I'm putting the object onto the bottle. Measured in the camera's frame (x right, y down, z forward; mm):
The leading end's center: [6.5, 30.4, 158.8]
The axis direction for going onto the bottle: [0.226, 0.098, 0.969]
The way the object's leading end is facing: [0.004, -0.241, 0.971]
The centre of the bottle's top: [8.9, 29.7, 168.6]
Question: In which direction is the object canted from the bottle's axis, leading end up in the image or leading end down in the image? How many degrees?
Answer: Up, 20°

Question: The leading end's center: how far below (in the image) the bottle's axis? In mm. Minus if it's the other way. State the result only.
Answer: 1.7

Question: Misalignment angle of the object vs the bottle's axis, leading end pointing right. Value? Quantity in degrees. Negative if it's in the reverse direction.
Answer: -12
